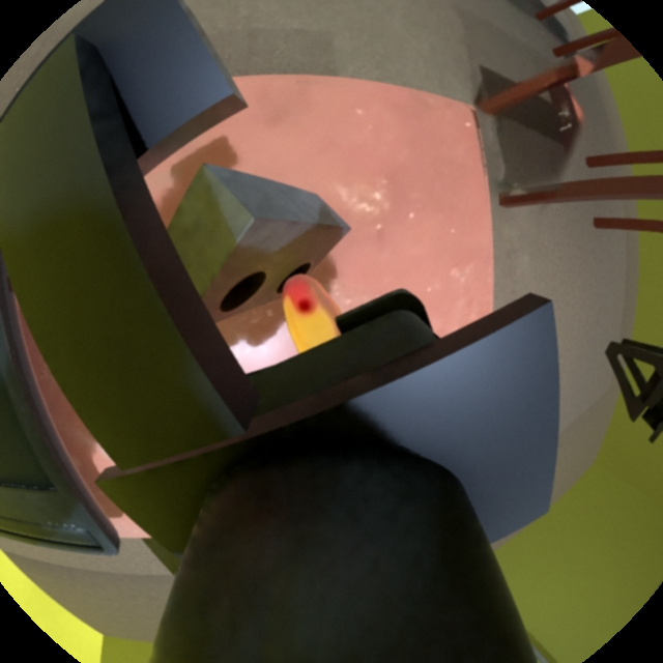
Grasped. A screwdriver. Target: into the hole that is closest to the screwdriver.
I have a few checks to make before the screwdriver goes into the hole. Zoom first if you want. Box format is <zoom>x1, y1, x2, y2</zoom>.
<zoom>240, 240, 360, 360</zoom>
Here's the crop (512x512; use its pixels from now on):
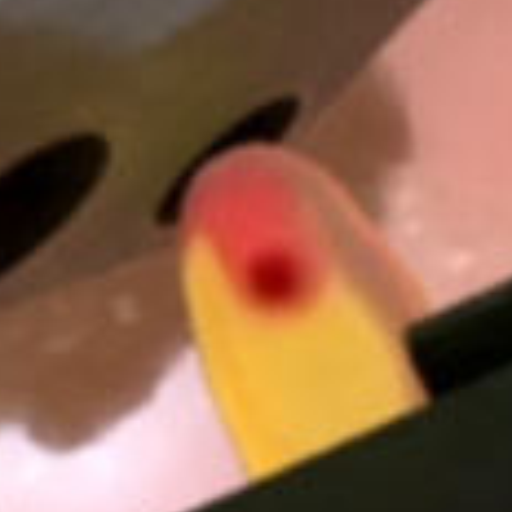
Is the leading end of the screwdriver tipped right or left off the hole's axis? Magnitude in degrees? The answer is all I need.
Right, 15°
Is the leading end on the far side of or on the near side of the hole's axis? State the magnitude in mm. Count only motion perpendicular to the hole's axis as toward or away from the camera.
Can't tell exactly from this view: probably between 6.0 mm to the near side and 4.0 mm to the far side. A closer look or another angle would help.
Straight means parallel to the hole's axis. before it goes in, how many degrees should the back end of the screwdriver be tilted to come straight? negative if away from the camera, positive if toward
-9°
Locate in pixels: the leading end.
(229, 161)
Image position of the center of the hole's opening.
(228, 162)
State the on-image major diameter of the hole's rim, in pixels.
192 px
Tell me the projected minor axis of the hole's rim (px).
49 px
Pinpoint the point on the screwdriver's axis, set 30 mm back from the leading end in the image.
(331, 373)
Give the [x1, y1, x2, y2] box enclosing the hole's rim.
[153, 95, 302, 227]
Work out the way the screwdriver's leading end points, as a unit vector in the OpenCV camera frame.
[-0.43, -0.88, 0.18]
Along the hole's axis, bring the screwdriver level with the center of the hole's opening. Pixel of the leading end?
(223, 155)
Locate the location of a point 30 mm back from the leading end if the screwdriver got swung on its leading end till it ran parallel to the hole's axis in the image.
(389, 341)
